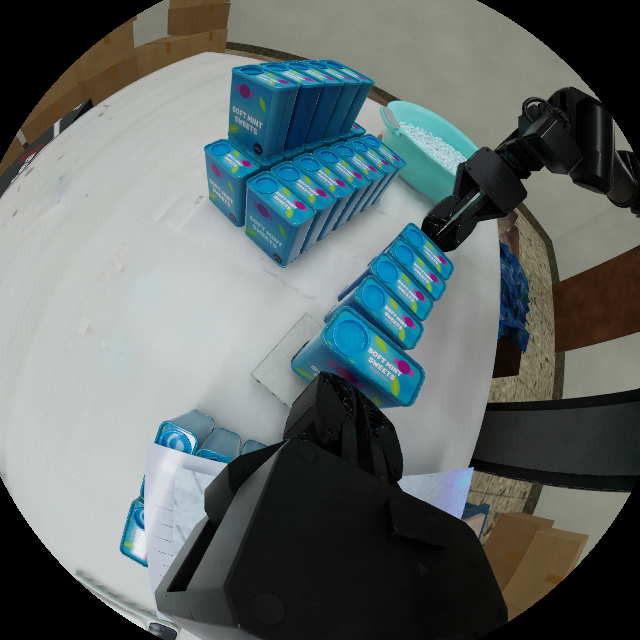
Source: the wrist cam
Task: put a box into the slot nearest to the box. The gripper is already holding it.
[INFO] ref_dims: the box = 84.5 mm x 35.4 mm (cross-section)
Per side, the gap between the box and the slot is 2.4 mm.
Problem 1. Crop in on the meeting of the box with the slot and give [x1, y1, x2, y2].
[220, 290, 390, 460]
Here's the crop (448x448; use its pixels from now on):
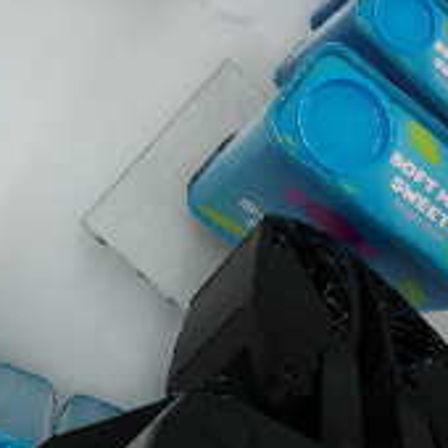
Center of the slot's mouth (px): (290, 229)
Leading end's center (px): (288, 235)
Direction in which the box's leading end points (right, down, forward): [-0.31, 0.37, 0.88]

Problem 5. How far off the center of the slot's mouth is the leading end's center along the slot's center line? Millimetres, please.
Hard to tell at this size: probably 6 to 33 mm. A closer look would settle it.
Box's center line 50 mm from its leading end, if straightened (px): (338, 232)
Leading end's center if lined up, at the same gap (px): (297, 228)
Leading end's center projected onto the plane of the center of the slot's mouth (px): (281, 235)

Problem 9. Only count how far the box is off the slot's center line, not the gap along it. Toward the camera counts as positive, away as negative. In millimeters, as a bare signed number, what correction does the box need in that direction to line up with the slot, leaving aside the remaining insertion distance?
-4

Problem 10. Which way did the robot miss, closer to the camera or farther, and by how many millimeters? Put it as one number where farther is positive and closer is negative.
-4 mm

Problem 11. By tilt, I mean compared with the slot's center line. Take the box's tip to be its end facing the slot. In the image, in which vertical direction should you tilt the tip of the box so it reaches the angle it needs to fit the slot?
Up

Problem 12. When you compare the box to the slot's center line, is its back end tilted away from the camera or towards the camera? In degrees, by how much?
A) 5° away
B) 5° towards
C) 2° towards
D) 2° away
D

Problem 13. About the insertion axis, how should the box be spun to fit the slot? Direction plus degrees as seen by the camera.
CW 2°
